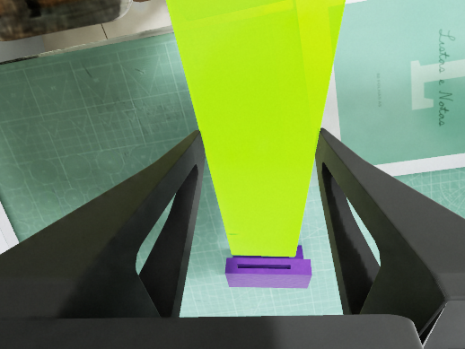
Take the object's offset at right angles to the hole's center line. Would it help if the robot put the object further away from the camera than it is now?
Yes
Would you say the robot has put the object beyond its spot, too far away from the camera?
No
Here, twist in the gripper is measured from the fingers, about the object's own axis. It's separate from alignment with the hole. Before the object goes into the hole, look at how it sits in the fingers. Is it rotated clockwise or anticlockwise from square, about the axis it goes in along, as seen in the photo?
It's rotated clockwise from square.
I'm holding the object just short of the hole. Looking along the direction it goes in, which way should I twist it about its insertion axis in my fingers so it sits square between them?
Counterclockwise
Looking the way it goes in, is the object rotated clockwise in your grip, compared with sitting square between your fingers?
Yes
